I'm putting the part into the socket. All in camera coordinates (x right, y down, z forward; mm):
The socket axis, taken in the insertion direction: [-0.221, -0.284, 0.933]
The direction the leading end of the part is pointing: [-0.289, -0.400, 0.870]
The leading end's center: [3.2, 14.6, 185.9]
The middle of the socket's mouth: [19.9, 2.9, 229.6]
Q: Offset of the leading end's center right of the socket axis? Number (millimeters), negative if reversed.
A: -26.3

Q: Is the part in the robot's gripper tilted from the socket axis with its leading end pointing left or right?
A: Left

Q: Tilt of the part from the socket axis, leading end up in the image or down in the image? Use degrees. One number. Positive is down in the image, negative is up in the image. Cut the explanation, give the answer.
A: -7
